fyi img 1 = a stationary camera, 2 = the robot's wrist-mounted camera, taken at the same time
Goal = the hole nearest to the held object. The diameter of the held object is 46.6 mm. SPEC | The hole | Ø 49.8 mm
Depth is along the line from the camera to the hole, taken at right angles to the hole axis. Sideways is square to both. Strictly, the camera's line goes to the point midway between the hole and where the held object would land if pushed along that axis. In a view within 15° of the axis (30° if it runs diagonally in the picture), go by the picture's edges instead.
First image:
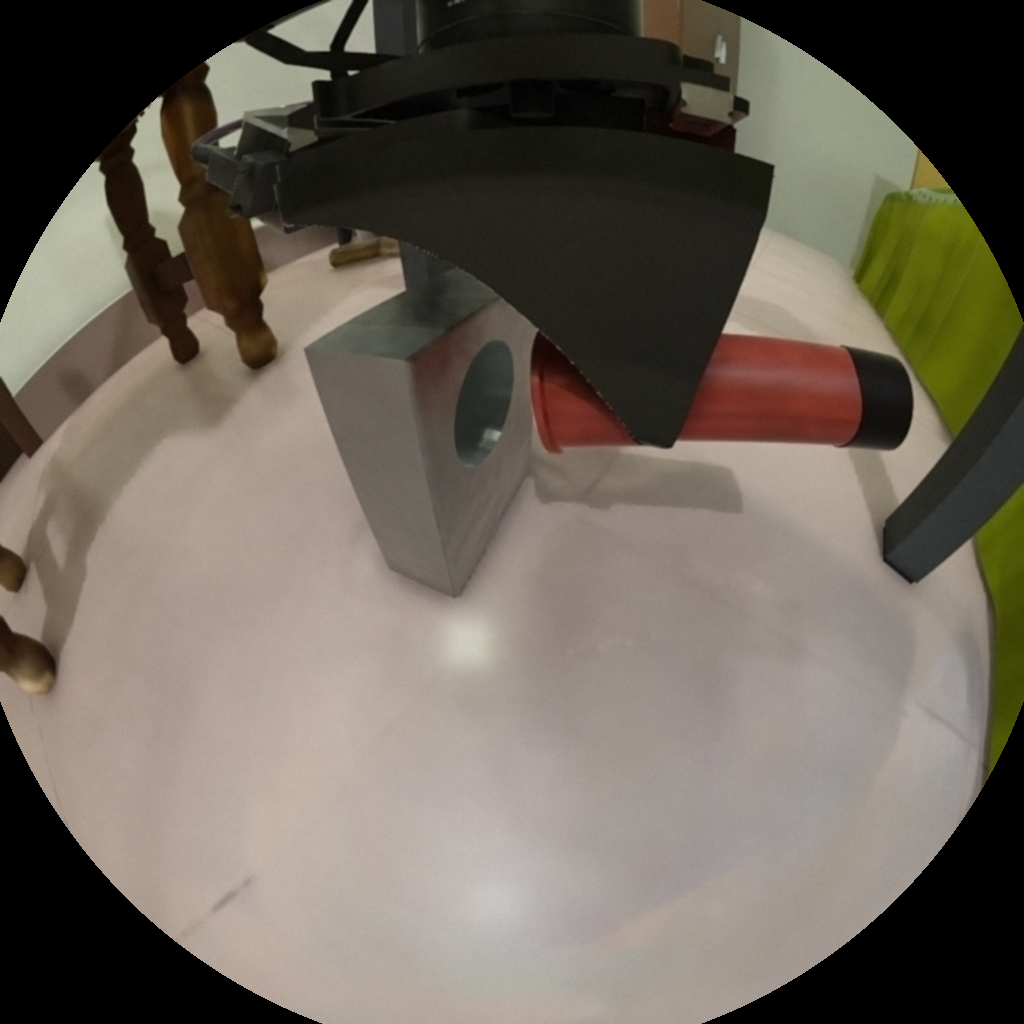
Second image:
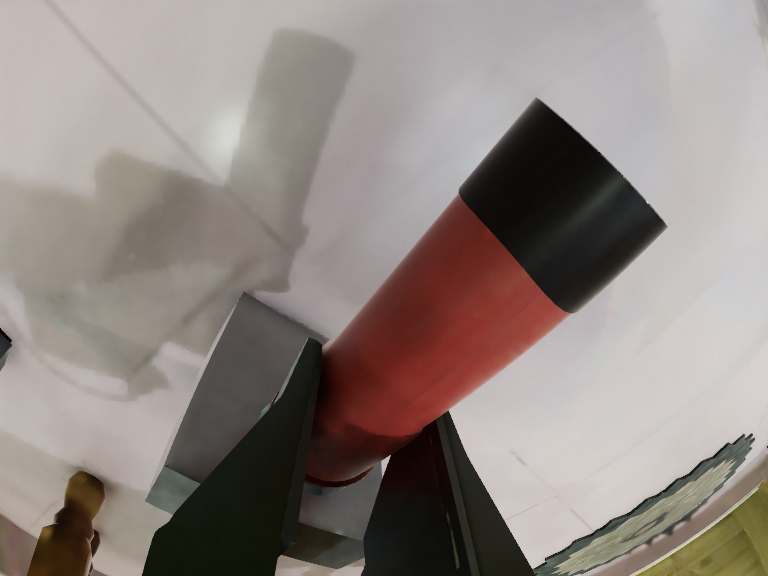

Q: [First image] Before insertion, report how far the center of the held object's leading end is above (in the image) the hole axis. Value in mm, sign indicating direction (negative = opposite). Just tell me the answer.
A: 10.4
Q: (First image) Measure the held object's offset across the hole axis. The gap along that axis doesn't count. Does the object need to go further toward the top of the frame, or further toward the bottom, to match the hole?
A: Further toward the bottom
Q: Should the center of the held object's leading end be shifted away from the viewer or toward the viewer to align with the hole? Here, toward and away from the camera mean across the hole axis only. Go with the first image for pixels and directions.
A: Away
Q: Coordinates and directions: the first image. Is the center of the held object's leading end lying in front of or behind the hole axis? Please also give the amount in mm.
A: In front, 1.3 mm
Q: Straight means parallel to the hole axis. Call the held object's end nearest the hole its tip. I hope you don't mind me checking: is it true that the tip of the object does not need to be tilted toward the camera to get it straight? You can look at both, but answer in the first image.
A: No
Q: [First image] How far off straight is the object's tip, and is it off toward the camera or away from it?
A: 2°, away from the camera
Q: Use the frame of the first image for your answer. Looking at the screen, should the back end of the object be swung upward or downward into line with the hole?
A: downward
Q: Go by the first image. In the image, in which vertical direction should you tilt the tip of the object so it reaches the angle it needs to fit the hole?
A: Up
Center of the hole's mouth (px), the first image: (487, 403)
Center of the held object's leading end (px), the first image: (549, 389)
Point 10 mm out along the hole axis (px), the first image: (512, 409)
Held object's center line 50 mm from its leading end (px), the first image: (693, 386)
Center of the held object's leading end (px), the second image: (324, 431)
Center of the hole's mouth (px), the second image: (307, 444)
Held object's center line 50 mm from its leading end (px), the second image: (391, 372)
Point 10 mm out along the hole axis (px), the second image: (319, 433)
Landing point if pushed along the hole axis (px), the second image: (296, 457)
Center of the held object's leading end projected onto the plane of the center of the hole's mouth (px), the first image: (492, 377)
